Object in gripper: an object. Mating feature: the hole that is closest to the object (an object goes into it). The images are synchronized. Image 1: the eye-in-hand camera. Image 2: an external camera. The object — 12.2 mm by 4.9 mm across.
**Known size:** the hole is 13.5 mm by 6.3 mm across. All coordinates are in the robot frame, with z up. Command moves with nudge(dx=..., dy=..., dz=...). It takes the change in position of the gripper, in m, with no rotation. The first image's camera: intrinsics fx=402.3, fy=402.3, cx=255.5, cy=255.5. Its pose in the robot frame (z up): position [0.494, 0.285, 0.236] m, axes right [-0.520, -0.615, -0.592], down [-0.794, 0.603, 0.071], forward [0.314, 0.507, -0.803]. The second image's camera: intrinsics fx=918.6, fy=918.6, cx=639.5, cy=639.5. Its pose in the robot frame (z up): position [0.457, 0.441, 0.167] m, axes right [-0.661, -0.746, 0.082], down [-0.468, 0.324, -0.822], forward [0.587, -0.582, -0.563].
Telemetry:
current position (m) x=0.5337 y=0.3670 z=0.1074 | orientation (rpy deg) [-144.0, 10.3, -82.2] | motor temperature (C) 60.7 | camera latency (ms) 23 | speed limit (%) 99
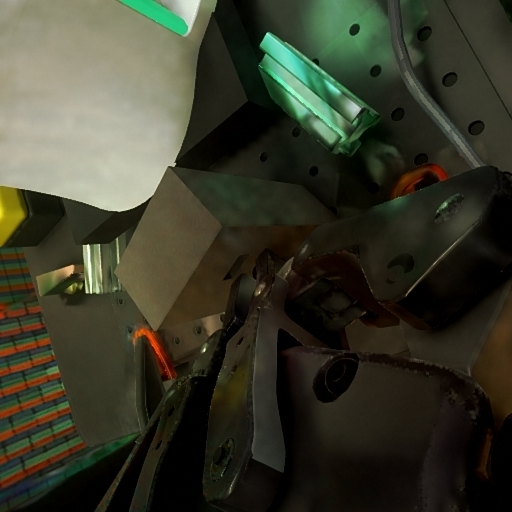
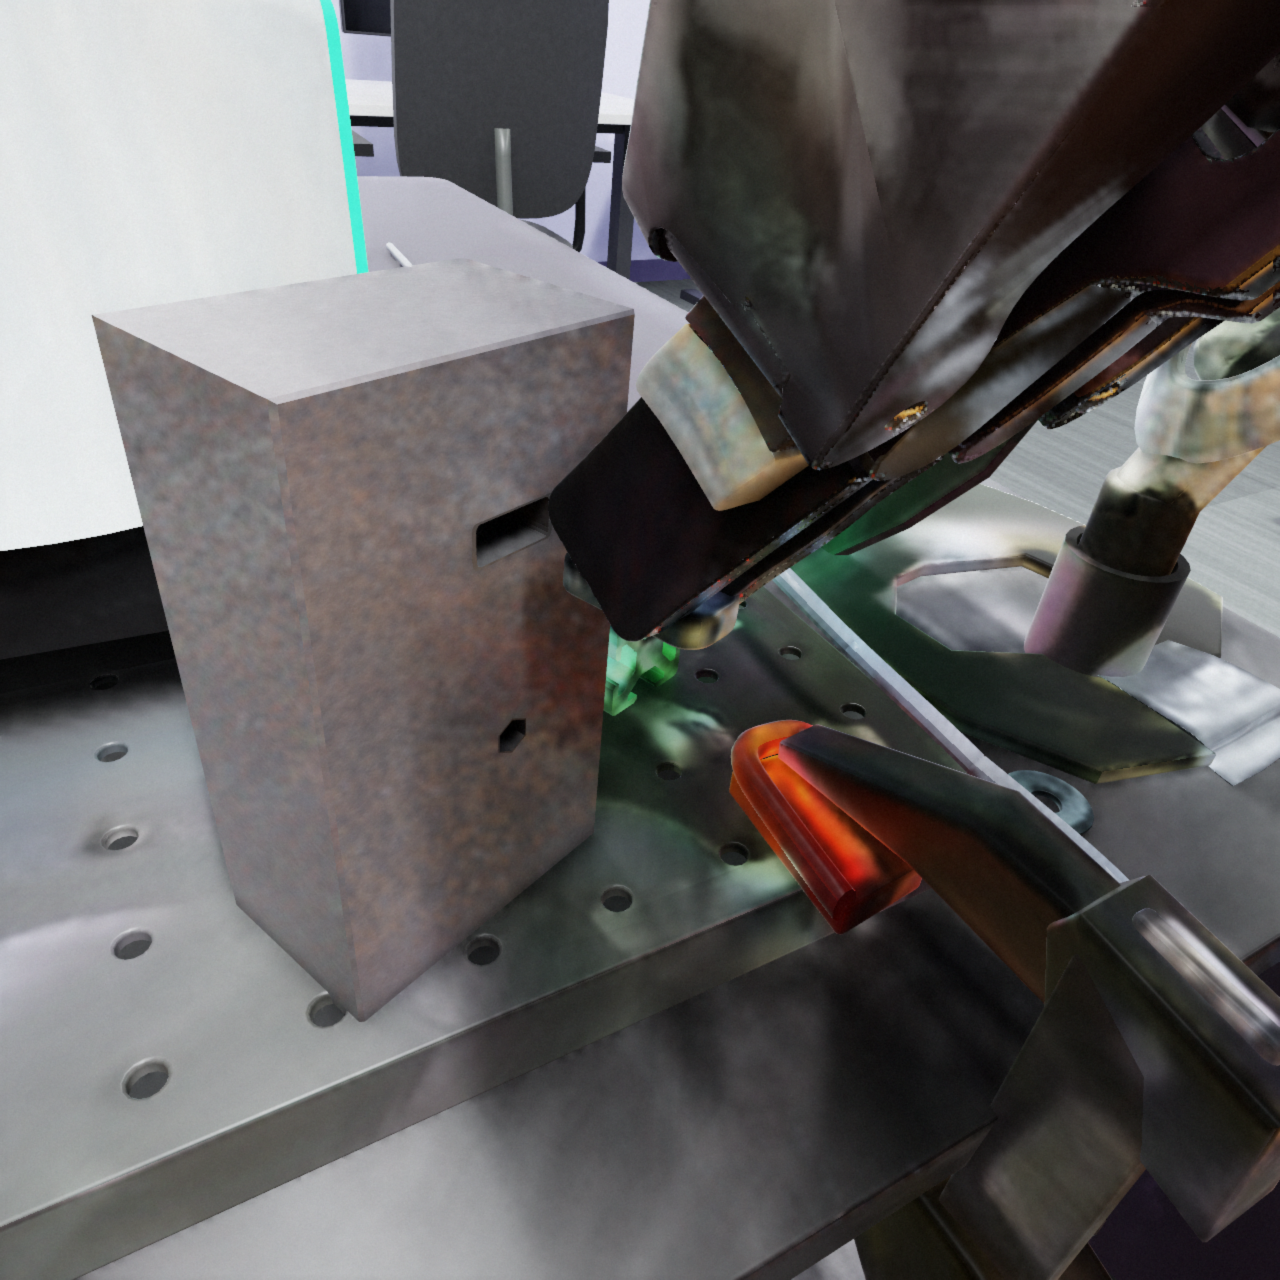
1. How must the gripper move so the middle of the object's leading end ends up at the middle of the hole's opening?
nudge(dx=0.0041, dy=0.0085, dz=0.0046)
